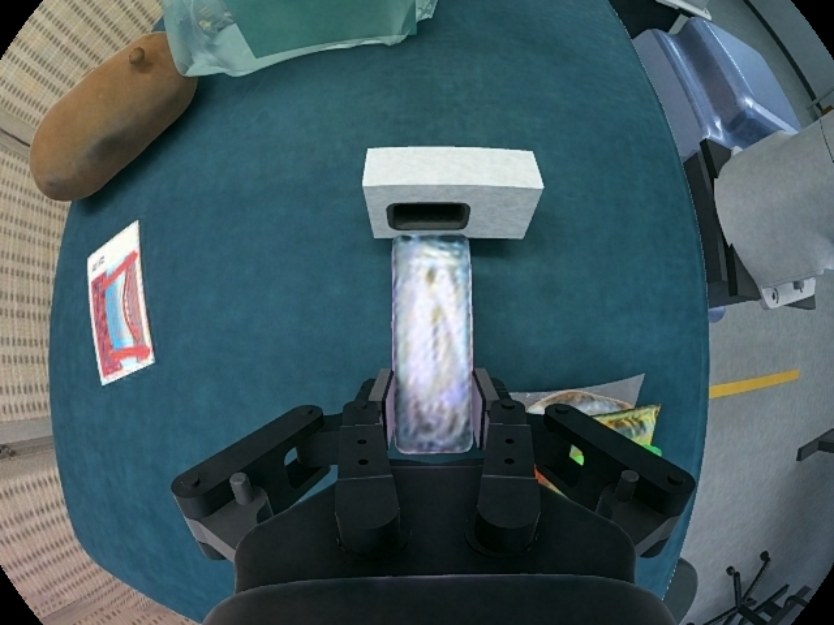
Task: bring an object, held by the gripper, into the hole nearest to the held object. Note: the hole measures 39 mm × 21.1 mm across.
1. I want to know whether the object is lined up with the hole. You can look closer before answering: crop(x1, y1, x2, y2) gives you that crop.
crop(250, 130, 590, 470)
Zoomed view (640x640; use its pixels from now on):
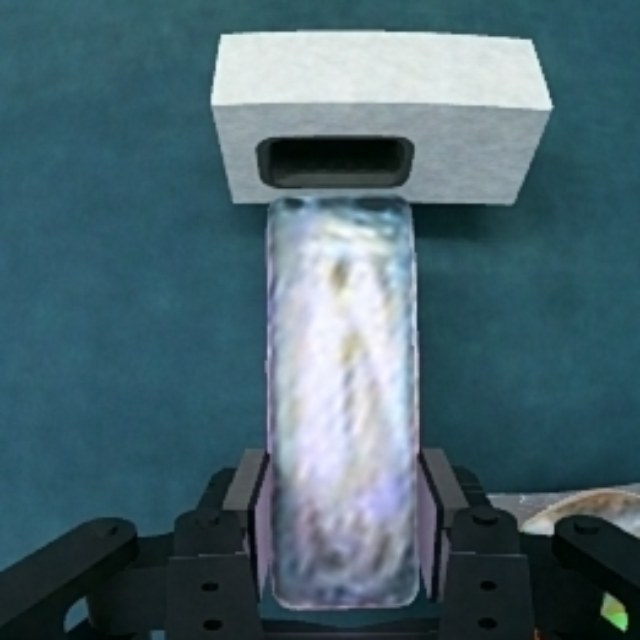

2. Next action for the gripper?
Tilt the object's rear end 10 degrees toward the viewer, pivoting on its leading end. Move the object 0.7 mm to the left. Then slide it straight in.

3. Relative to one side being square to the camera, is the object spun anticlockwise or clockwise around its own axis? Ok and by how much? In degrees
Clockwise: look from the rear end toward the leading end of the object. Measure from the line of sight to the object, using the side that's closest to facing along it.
0 degrees
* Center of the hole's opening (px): [335, 163]
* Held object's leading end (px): [338, 204]
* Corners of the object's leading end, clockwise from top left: [271, 192], [404, 189], [400, 215], [277, 218]
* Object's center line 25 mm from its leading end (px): [340, 291]
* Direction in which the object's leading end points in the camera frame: [-0.01, -0.98, 0.22]
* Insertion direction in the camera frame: [0.00, -0.92, 0.39]
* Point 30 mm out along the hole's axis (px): [336, 252]
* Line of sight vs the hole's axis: 51 degrees

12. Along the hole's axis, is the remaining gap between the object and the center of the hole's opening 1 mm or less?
No
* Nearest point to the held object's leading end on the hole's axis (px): [335, 204]
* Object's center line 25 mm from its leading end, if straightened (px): [339, 285]
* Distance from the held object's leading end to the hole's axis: 0.8 mm
